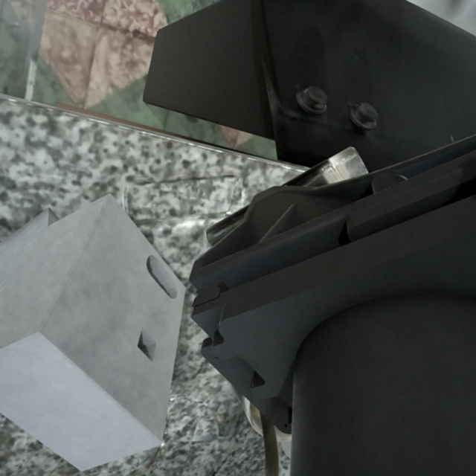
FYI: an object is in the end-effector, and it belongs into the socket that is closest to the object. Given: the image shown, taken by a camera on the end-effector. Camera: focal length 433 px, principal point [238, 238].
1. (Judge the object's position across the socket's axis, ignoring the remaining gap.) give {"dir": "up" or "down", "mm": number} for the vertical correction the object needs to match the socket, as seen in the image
{"dir": "down", "mm": 1.6}
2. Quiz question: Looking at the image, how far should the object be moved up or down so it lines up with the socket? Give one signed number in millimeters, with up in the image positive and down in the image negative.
-1.6 mm
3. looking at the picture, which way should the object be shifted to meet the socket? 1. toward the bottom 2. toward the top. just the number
1
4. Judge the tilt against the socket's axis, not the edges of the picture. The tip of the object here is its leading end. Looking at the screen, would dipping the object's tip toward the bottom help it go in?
No
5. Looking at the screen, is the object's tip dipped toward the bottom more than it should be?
Yes
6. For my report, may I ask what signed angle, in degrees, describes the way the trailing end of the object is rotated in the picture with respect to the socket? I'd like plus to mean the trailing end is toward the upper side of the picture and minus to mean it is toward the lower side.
+5°
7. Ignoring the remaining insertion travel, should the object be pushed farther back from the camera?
Yes.
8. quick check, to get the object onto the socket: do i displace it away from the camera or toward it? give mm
away from the camera, 2.5 mm
